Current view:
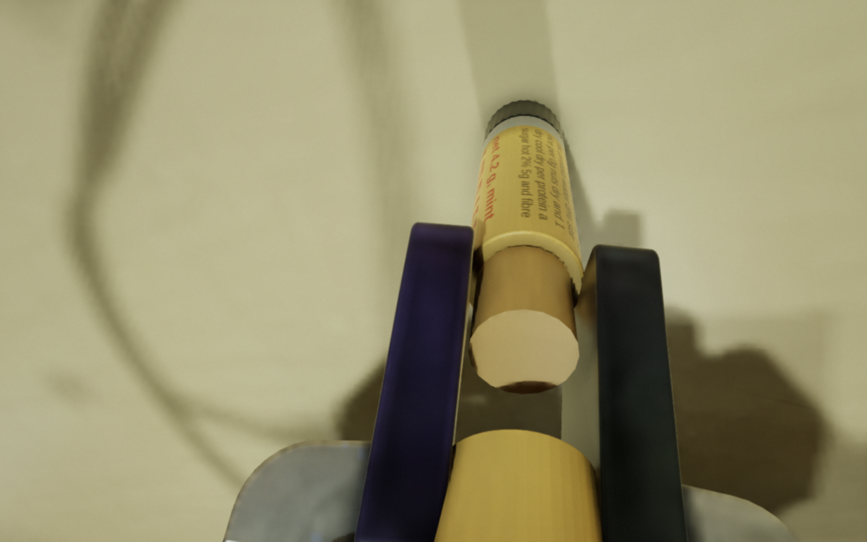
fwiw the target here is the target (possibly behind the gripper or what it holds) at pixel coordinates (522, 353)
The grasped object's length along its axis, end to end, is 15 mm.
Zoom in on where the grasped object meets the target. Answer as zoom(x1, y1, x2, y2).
zoom(350, 152, 740, 542)
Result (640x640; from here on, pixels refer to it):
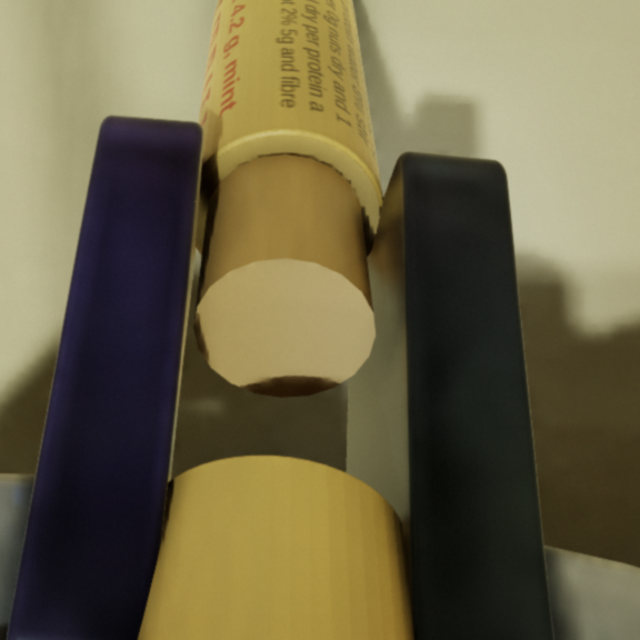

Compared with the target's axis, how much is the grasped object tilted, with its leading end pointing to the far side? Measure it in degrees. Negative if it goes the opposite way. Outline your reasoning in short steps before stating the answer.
If it were straight, the grasped object would be seen about 51° from end-on
It's seen about 54° from end-on
Its back end leans 54 - 51 = 3° to the far side, so its leading end points to the near side
Answer: -3

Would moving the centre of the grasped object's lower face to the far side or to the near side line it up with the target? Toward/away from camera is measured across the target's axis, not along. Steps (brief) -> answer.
Leading end at (272, 536), target at (283, 331)
Gap along the axis ≈ 11.0 mm
Pushed straight on, it lands at (273, 404)
Its miss has a component of 73.1 px to the far side
Scale that way ≈ 11.32 px/mm
Offset = 73.1 / 11.32 = 6.5 mm
Answer: near side

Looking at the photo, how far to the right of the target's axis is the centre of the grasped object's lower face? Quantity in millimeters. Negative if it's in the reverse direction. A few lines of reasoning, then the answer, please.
Leading end at (272, 536), target at (283, 331)
Gap along the axis ≈ 11.0 mm
Pushed straight on, it lands at (273, 404)
Its miss has a component of 9.2 px left
Scale that way ≈ 15.23 px/mm
Offset = 9.2 / 15.23 = 0.6 mm
Answer: -0.6
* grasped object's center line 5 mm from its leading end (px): (270, 614)
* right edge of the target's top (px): (375, 333)
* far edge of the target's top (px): (282, 397)
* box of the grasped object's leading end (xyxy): [143, 450, 406, 611]
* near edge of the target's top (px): (284, 258)
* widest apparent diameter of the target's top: 181 px
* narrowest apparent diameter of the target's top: 136 px
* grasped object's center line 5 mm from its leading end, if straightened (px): (271, 611)
